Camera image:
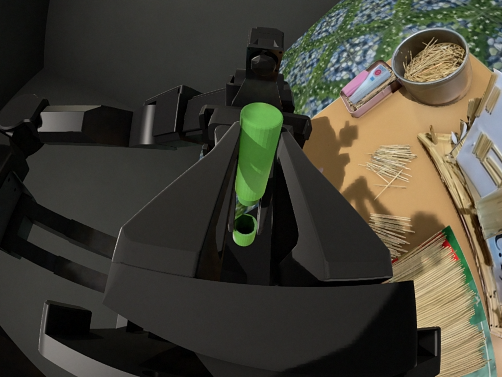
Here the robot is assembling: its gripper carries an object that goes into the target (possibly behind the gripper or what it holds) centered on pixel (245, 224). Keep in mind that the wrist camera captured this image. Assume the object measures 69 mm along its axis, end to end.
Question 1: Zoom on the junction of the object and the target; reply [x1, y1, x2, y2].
[170, 130, 300, 260]
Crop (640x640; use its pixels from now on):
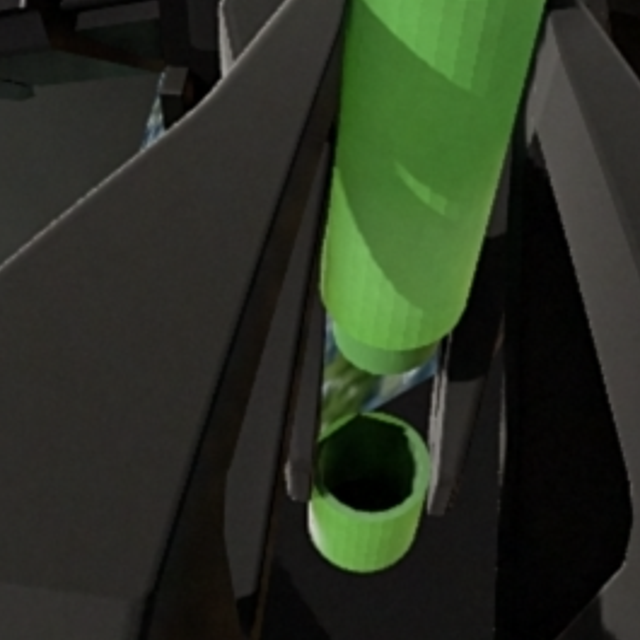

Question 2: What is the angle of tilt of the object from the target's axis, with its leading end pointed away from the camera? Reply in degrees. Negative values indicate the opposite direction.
0

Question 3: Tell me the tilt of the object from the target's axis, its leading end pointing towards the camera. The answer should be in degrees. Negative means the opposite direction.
0

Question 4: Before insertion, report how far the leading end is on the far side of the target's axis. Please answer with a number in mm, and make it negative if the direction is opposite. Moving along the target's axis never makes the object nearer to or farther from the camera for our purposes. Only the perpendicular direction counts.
7.1

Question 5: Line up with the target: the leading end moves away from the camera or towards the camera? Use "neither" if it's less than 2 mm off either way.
towards

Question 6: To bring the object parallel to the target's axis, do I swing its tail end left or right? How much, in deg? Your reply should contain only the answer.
1° left

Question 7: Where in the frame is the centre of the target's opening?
[370, 465]

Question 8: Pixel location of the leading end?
[386, 328]

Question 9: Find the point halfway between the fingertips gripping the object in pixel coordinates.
[440, 17]

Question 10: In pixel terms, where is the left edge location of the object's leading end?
[333, 320]

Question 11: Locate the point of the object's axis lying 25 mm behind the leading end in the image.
[405, 217]

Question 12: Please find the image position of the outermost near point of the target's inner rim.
[363, 512]

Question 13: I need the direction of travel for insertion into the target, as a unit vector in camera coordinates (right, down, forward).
[-0.08, 0.56, 0.83]

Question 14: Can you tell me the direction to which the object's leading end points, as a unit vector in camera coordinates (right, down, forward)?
[-0.10, 0.56, 0.82]

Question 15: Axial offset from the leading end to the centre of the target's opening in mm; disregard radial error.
29.3 mm

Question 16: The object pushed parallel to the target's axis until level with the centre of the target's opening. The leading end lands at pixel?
[372, 425]

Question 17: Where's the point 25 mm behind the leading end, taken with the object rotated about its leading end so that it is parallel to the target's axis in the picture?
[402, 217]
